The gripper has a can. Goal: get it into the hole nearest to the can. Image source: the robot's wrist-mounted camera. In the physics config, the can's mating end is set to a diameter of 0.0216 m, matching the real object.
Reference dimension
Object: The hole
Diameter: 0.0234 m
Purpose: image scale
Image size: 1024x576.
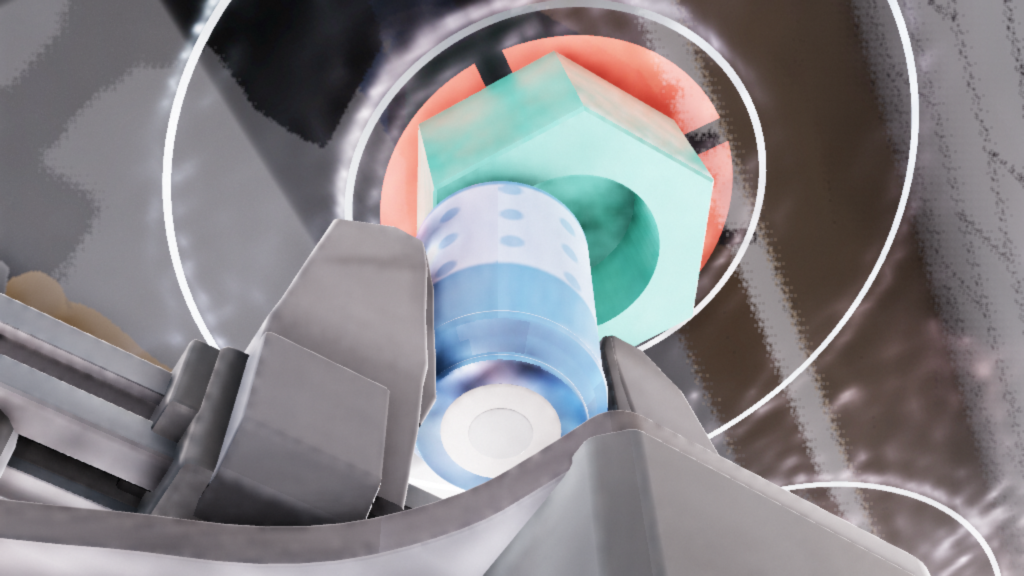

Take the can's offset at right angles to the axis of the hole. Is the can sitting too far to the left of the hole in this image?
Yes

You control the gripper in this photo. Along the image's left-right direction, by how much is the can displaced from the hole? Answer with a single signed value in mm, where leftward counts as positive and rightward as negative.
+8 mm

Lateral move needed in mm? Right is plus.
8 mm

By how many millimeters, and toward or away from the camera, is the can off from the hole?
5 mm toward the camera.

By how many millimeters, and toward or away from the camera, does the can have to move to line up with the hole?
5 mm away from the camera.

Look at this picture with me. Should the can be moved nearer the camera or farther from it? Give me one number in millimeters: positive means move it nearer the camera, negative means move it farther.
-5 mm

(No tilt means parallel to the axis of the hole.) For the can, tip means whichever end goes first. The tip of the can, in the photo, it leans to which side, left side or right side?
right

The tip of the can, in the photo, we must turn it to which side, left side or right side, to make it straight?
left

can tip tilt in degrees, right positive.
9
